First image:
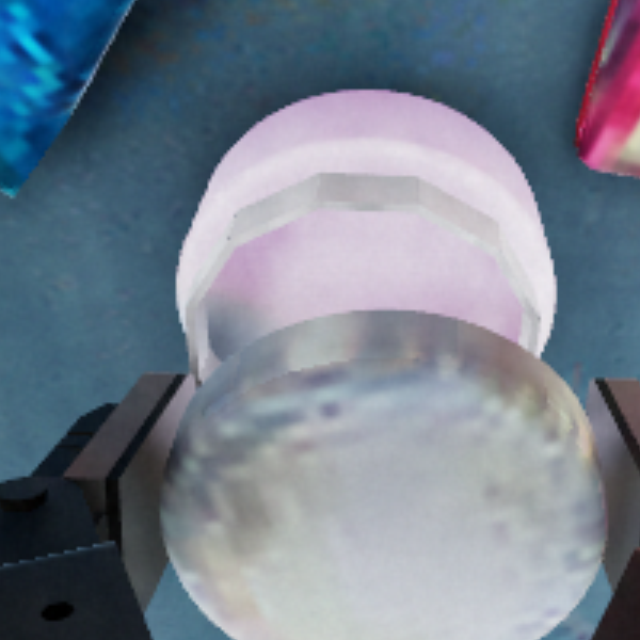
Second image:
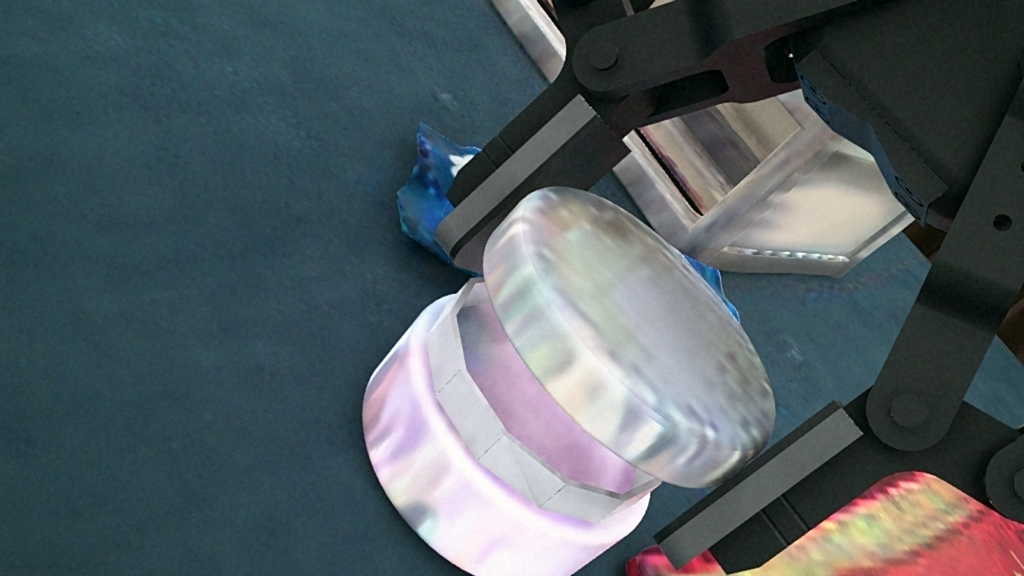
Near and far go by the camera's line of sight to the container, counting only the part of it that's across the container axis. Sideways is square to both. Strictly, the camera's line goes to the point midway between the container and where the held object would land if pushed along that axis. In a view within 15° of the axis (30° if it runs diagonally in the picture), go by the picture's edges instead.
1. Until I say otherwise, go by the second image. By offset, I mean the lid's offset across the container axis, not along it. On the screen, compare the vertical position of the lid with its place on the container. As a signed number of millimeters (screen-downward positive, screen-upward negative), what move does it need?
-2.0 mm
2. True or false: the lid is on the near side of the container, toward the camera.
True
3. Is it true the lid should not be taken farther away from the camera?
No
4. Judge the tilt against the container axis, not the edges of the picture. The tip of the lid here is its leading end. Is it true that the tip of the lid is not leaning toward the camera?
No
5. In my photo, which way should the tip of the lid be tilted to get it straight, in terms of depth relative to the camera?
Away from the camera
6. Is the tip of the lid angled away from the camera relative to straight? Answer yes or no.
no
